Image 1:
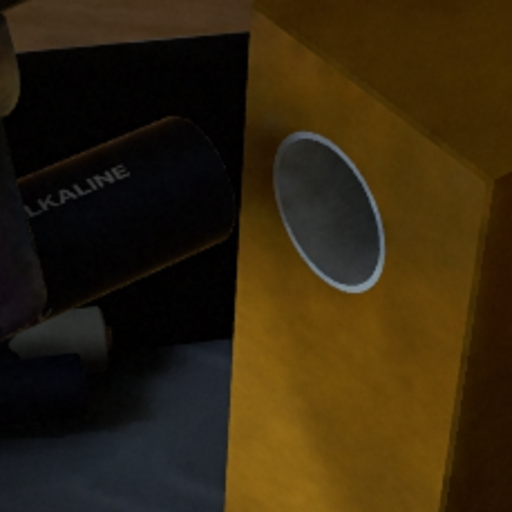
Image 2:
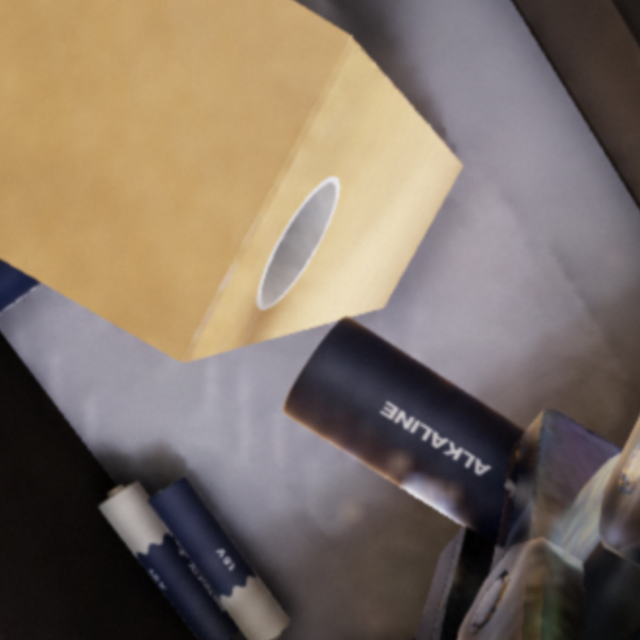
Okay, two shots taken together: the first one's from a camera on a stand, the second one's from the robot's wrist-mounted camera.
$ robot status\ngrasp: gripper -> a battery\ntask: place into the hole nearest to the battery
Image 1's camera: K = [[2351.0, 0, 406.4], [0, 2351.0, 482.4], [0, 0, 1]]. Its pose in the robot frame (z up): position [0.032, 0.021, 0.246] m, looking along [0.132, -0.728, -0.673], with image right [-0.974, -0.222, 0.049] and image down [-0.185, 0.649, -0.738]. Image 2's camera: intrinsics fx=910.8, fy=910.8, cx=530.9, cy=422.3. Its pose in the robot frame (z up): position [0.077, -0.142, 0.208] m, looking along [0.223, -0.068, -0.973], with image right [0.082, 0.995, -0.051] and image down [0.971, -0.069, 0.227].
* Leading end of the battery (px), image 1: (198, 178)
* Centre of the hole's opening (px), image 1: (327, 213)
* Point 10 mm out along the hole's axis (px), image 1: (254, 248)
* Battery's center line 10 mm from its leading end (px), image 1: (119, 212)
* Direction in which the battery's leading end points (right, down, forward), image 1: [0.78, -0.42, 0.47]
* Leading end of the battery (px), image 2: (313, 363)
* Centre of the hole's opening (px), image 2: (299, 244)
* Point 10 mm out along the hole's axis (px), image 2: (373, 287)
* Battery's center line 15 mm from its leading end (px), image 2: (419, 430)
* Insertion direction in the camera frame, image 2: [-0.86, -0.51, -0.07]
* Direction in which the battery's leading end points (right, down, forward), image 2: [-0.84, -0.54, -0.11]
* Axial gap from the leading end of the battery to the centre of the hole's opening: 8.4 mm
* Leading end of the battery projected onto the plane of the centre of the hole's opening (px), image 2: (252, 327)
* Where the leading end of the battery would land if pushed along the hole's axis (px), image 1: (260, 150)
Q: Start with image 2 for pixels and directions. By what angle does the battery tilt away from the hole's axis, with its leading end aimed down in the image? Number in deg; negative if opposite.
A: -2
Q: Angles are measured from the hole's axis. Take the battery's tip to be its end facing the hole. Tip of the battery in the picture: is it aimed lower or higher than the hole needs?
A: higher
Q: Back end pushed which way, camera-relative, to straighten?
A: Toward the camera.
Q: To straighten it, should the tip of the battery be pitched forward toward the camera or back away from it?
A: The tip should be pitched back away from the camera.
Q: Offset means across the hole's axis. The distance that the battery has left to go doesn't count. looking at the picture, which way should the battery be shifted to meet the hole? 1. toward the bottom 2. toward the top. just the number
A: 2
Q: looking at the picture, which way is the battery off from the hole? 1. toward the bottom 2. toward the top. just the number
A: 1
